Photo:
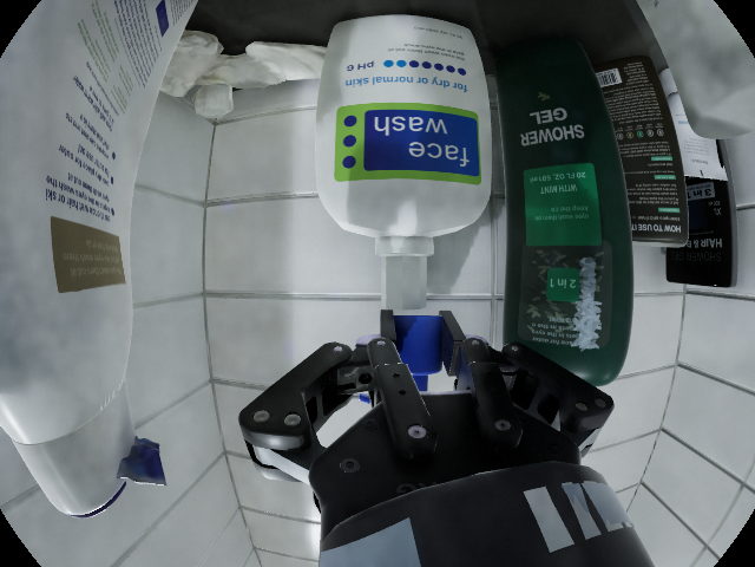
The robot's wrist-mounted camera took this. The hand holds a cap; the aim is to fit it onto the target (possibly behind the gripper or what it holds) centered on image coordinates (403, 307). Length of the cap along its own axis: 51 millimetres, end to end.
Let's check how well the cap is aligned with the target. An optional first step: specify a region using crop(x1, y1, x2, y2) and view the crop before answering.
crop(350, 280, 480, 410)
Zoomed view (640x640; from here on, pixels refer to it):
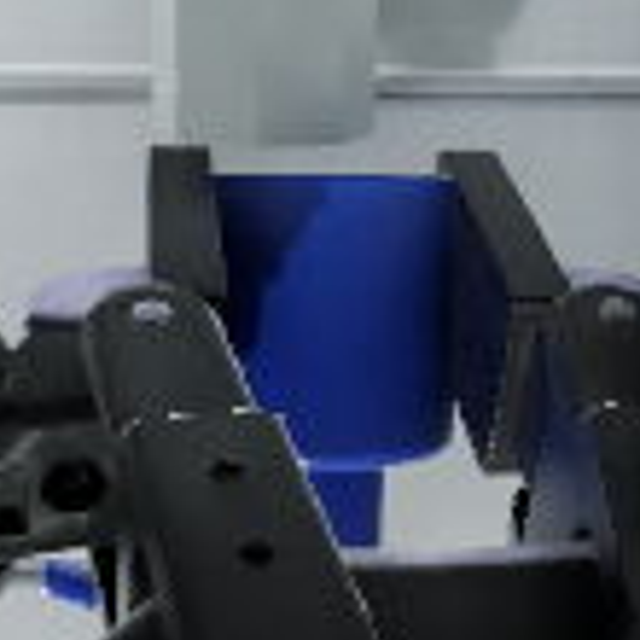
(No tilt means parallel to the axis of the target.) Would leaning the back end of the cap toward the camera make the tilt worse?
Yes
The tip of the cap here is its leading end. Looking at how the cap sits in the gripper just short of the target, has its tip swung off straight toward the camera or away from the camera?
Its tip has swung 10° away from the camera.
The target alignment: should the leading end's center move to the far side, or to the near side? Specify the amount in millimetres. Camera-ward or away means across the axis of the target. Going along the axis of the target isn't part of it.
Unclear from this view: somewhere between 4.0 mm to the near side and 18.0 mm to the far side. A closer look or another angle would help.
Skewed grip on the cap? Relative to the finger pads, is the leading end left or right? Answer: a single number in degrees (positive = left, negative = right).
0
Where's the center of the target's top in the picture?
(263, 133)
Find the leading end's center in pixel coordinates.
(328, 176)
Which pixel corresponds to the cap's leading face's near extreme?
(331, 174)
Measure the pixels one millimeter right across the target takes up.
8.8
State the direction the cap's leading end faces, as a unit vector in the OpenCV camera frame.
[0.02, -0.99, 0.12]
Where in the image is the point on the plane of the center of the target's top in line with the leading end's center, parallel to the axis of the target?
(328, 135)
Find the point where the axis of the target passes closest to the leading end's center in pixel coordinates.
(263, 175)
